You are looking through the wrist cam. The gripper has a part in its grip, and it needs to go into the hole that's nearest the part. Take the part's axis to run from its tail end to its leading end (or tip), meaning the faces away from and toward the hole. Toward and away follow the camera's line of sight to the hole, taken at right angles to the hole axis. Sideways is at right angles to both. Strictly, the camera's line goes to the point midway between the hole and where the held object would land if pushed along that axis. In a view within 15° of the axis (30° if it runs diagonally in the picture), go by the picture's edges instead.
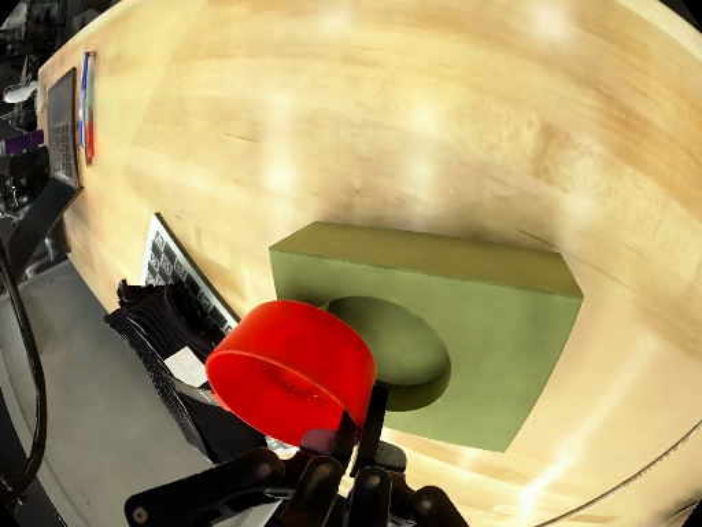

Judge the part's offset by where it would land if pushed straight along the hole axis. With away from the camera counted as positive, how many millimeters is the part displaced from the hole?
14.0 mm

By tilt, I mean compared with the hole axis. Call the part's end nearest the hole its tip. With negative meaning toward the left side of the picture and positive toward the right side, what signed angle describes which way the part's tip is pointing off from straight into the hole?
-9°

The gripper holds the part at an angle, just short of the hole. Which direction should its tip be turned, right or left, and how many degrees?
Right, 9 degrees

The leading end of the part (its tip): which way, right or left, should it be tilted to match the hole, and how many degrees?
Right, 9°

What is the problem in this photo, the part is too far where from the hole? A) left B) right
A

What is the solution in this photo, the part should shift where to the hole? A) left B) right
B

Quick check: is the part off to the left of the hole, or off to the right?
It's off to the left.
